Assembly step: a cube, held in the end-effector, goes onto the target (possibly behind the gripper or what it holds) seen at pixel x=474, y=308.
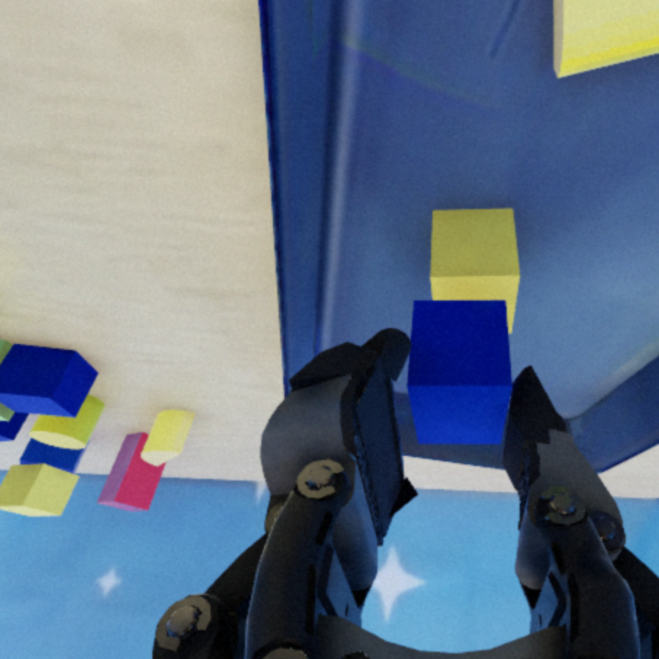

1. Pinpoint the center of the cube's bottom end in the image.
(459, 338)
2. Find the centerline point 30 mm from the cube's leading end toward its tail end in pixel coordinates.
(459, 418)
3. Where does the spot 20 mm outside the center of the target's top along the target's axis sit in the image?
(475, 356)
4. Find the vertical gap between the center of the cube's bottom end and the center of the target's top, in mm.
10.4 mm
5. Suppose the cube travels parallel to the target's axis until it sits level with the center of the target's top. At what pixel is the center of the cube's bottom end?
(459, 314)
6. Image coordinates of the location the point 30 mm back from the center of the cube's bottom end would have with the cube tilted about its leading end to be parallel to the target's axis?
(459, 419)
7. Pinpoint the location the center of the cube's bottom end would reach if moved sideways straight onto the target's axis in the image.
(474, 332)
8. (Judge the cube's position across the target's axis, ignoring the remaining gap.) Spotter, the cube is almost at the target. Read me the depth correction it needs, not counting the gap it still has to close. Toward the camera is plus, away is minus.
+3.1 mm
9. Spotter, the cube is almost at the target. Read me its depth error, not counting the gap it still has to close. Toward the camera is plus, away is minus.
-3.1 mm
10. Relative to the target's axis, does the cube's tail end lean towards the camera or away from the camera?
Towards
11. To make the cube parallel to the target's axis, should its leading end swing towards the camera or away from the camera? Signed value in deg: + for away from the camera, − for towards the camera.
-2
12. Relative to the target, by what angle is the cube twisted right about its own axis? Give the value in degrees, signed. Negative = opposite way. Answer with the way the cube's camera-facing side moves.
+1
